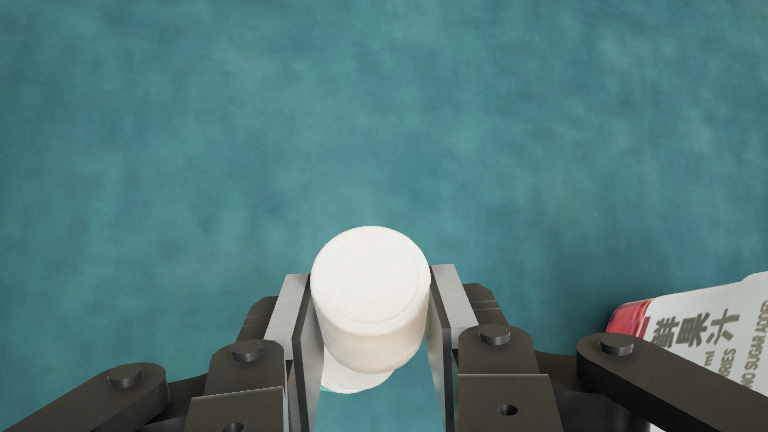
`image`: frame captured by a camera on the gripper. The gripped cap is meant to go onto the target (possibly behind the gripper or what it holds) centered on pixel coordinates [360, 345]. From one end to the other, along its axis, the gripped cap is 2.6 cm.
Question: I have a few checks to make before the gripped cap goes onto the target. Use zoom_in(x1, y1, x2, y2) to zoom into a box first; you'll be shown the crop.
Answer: zoom_in(260, 192, 500, 432)
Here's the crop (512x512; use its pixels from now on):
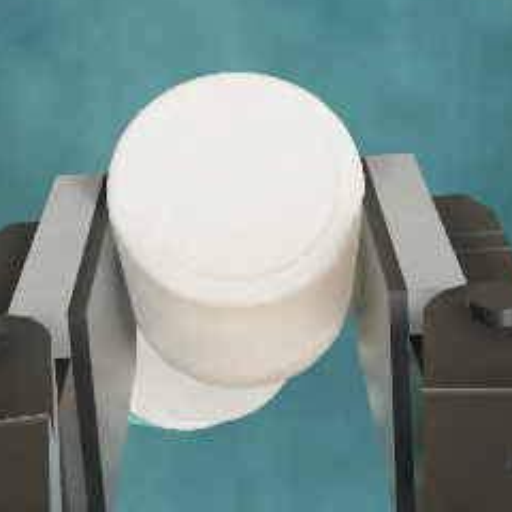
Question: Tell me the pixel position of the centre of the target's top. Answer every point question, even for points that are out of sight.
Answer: [213, 327]
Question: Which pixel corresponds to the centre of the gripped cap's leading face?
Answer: [240, 280]
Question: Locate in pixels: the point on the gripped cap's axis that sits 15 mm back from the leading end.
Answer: [237, 226]
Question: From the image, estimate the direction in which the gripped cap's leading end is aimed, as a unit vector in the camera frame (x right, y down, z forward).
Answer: [0.01, 0.51, 0.86]
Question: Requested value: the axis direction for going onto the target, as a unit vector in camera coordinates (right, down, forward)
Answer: [-0.27, 0.22, 0.94]
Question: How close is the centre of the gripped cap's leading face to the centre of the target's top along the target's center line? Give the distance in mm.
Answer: Can't tell exactly when looking along the axis: roughly 9 to 28 mm. A look from the side would help.
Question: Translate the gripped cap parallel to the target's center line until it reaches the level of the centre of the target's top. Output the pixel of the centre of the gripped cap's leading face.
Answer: [215, 287]
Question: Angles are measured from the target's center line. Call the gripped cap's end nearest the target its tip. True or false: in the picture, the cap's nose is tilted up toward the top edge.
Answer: False
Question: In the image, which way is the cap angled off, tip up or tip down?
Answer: Tip down
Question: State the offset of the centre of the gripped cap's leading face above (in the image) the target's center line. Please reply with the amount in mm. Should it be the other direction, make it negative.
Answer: 4.8
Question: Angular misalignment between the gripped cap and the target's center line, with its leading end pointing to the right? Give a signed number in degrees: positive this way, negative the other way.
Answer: 15
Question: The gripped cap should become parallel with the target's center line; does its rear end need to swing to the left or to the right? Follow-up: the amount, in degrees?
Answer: right, 15 deg
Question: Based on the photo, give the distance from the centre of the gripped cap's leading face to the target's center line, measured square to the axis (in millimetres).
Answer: 4.8 mm
